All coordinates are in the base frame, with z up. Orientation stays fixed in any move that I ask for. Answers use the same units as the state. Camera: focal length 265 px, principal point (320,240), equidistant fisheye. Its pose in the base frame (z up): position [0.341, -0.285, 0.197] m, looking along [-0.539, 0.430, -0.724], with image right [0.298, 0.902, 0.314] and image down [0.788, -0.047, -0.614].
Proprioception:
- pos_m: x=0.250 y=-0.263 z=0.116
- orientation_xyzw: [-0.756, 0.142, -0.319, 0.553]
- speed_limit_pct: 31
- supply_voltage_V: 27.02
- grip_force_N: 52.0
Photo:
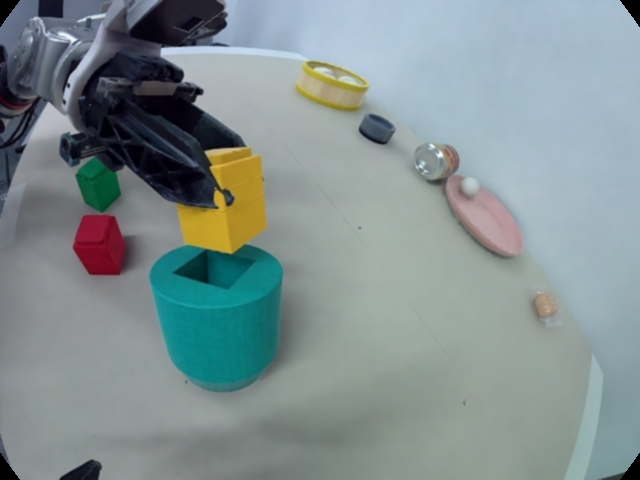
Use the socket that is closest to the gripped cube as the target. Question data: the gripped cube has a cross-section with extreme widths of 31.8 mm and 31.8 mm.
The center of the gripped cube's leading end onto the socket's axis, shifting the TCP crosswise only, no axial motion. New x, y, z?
x=0.253 y=-0.269 z=0.118
